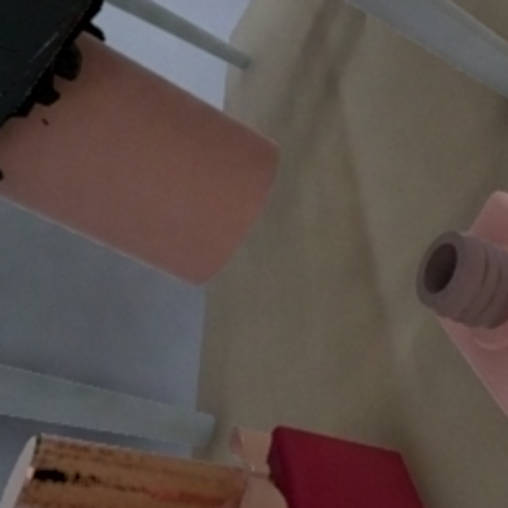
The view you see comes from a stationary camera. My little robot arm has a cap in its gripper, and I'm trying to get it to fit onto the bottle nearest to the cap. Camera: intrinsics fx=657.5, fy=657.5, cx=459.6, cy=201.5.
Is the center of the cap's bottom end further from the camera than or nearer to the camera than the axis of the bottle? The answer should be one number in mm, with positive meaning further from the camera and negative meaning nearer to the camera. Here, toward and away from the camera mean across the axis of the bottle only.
+1
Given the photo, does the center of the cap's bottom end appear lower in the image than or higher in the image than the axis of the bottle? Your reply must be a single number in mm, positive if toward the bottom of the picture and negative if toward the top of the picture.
+3
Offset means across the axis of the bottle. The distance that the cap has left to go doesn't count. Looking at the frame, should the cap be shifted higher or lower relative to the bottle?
Higher
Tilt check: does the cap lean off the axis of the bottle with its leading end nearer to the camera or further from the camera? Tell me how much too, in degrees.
Further, 1 degree
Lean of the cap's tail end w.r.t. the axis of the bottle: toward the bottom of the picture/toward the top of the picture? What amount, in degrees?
Up, 6 degrees
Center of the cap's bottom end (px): (231, 210)
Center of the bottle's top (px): (440, 268)
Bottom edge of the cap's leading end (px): (189, 284)
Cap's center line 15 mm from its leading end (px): (88, 136)
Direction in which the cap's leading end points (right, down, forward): [0.71, 0.47, 0.52]
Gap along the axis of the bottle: 26 mm
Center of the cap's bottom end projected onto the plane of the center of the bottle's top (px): (426, 287)
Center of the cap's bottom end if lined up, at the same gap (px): (246, 186)
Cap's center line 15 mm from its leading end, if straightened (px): (80, 151)
